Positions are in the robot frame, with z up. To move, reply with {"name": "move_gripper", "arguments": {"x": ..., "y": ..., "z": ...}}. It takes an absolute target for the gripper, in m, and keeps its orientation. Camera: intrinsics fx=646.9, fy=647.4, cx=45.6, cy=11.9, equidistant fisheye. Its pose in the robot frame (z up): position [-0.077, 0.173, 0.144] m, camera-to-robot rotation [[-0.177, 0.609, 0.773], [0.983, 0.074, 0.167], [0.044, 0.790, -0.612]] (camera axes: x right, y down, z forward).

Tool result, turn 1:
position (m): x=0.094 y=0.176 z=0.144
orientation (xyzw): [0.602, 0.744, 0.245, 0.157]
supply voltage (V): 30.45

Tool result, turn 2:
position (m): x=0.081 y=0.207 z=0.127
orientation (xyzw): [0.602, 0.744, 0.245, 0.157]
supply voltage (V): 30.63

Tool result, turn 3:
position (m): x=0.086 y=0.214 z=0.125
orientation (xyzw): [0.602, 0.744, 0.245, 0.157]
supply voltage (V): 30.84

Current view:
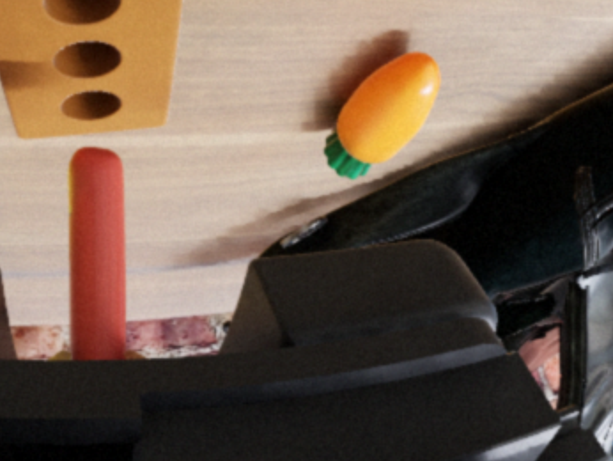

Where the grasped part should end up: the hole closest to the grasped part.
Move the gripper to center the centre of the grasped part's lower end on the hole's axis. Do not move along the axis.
{"name": "move_gripper", "arguments": {"x": 0.082, "y": 0.213, "z": 0.125}}

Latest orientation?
[0.602, 0.744, 0.245, 0.157]

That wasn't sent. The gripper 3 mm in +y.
{"name": "move_gripper", "arguments": {"x": 0.086, "y": 0.217, "z": 0.125}}

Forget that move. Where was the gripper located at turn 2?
x=0.081 y=0.207 z=0.127
